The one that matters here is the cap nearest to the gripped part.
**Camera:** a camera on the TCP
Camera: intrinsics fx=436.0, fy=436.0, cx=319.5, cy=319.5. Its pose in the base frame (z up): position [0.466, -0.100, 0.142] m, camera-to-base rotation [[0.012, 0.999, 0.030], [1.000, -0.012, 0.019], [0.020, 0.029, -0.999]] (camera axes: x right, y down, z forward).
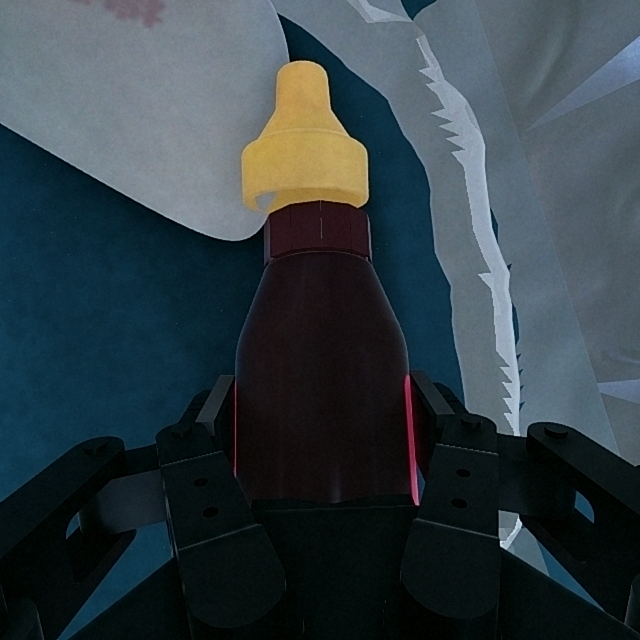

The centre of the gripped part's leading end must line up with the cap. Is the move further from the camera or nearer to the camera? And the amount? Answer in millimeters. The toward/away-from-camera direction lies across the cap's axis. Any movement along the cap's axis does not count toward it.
2 mm nearer
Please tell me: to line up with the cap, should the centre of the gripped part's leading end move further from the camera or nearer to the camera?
Nearer
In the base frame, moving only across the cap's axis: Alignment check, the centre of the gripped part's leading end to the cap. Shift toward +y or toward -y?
-y
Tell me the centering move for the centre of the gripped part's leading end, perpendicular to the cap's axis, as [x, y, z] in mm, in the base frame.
[0.1, -3.7, 2.2]
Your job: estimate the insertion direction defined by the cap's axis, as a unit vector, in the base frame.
[-1.00, -0.02, 0.00]
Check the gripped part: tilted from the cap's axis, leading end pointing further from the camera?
Yes
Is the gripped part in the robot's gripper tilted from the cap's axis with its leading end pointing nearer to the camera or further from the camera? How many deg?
13° further
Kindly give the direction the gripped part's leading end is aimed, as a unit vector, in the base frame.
[-0.98, -0.02, -0.22]
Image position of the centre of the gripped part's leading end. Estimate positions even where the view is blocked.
(317, 224)
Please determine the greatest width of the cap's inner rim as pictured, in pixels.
111
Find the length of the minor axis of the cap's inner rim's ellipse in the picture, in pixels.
27
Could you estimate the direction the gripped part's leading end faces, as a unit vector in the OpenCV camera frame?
[-0.03, -0.98, 0.19]
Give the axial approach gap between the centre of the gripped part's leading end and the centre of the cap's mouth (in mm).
7
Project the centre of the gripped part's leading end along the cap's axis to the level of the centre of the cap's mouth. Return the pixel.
(316, 204)
